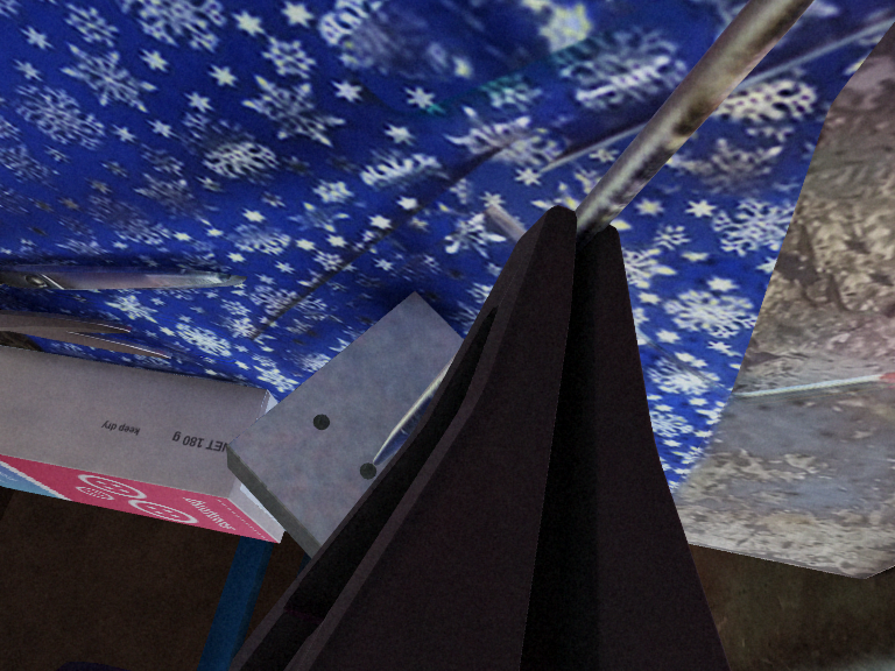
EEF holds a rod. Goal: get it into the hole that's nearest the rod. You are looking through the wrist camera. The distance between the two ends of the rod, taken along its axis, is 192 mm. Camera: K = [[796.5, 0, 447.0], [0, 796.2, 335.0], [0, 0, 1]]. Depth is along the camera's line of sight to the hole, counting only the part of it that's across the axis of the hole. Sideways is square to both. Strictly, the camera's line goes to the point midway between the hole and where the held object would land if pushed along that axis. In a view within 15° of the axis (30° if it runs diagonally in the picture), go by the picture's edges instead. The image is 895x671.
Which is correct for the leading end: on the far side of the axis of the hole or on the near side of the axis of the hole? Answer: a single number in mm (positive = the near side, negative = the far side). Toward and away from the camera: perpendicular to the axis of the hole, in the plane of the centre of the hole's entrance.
+2.7

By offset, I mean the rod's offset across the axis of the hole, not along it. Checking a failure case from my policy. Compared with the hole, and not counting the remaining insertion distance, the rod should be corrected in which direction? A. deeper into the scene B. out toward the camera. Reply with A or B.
A
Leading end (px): (376, 463)
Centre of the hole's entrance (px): (368, 471)
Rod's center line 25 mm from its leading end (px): (396, 440)

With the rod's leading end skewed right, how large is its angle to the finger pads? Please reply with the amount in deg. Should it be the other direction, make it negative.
0
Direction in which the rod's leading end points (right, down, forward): [-0.29, 0.38, 0.88]
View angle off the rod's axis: 18 degrees

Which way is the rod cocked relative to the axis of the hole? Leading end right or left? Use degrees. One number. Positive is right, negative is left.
-3

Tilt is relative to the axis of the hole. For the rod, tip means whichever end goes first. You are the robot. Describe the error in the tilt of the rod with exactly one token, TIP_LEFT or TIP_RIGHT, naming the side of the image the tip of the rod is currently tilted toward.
TIP_LEFT
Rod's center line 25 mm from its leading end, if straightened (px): (391, 438)
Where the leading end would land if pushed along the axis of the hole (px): (365, 479)
